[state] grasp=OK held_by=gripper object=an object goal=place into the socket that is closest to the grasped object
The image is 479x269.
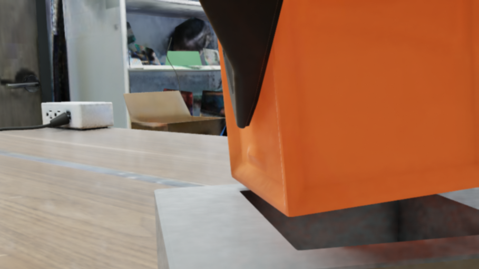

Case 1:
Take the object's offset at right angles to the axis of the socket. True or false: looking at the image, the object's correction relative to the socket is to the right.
True

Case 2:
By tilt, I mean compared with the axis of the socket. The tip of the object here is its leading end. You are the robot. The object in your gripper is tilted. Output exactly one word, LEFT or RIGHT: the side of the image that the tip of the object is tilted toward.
RIGHT

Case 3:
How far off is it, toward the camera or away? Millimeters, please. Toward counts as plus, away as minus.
-4.4 mm
